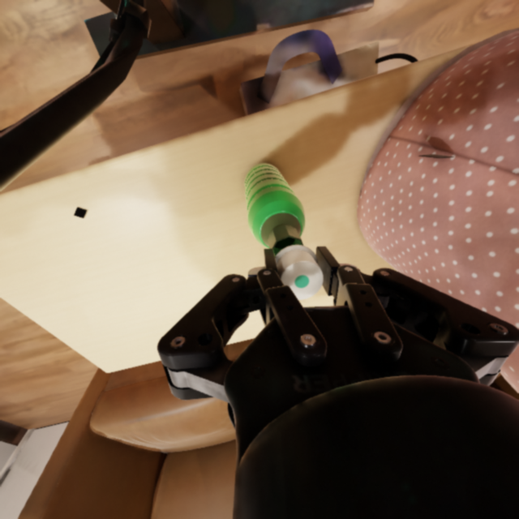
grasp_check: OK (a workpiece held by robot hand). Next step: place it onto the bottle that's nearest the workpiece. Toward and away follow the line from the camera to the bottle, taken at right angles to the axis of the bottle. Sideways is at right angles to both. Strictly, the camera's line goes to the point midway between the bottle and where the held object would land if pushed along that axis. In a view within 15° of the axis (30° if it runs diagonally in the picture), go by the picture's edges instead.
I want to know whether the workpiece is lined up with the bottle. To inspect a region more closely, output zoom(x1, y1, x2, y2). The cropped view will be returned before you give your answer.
zoom(230, 220, 330, 320)
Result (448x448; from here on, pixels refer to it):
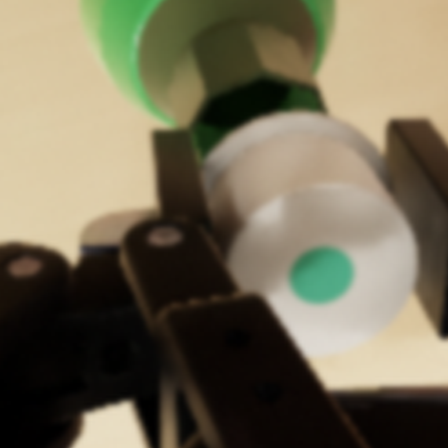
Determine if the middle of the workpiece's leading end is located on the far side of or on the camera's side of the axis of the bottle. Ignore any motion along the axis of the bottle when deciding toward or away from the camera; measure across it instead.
Far side
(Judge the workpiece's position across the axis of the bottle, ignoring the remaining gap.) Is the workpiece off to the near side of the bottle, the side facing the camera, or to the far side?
far
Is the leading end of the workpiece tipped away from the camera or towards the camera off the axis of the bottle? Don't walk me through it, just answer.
Away
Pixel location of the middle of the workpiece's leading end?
(288, 207)
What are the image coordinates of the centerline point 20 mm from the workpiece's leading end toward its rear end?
(317, 264)
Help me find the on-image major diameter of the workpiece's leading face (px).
210 px
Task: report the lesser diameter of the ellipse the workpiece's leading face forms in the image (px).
183 px
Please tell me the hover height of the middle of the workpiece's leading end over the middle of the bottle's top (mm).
19.2 mm
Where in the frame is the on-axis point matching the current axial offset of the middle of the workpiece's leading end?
(280, 199)
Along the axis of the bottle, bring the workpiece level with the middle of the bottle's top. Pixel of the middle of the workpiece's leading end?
(265, 147)
